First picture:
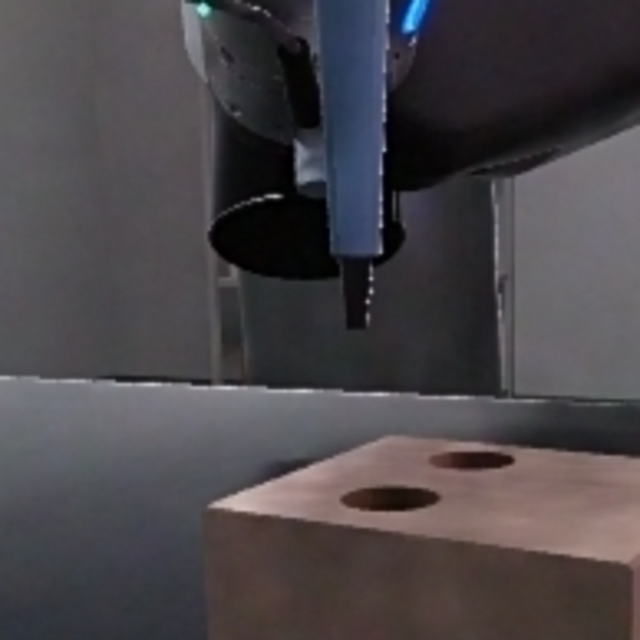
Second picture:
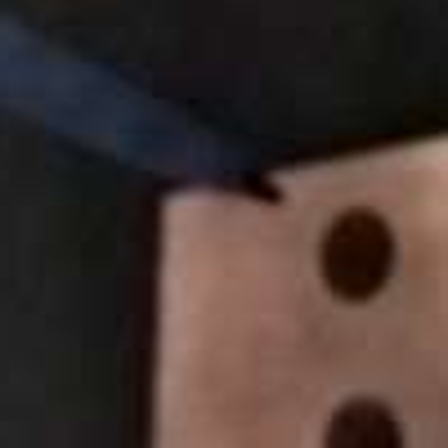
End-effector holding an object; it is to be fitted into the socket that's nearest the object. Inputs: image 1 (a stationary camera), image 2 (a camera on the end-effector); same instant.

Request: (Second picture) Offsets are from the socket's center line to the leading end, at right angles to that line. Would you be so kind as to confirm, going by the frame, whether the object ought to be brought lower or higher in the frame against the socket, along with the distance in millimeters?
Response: Lower, 2 mm
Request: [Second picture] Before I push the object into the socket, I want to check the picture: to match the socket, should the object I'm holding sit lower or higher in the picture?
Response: lower
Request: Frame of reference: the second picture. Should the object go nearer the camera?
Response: No
